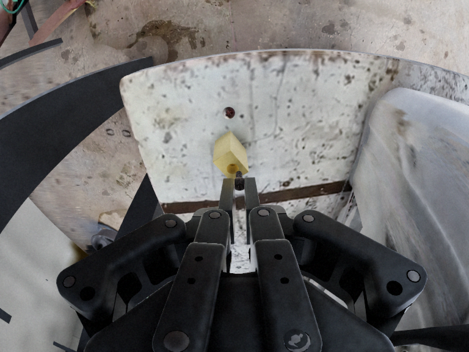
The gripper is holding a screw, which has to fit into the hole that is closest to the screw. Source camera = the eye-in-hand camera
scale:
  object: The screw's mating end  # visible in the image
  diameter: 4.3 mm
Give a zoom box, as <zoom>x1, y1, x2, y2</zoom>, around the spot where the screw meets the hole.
<zoom>210, 130, 310, 230</zoom>
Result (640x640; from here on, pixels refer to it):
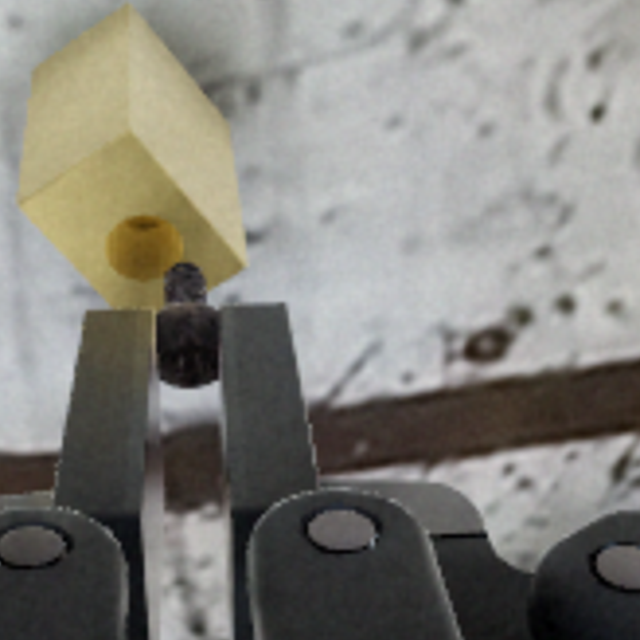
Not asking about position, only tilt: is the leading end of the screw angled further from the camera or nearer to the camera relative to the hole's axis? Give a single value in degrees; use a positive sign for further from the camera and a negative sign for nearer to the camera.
3
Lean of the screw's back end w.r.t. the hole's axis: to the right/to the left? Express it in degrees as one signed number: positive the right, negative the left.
0
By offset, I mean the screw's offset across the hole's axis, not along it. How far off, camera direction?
1.5 mm too far from the camera.
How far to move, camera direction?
1.5 mm toward the camera.
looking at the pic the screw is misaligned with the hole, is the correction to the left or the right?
to the left
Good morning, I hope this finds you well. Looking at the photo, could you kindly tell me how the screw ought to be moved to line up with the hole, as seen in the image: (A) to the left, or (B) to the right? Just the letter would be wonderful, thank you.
A
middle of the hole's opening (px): [143, 248]
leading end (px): [182, 266]
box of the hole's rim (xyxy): [104, 215, 182, 281]
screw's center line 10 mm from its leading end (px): [185, 318]
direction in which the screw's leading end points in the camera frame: [-0.02, -0.53, 0.85]
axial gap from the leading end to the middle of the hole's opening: 1.4 mm
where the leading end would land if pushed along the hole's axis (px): [182, 258]
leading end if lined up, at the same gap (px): [144, 256]
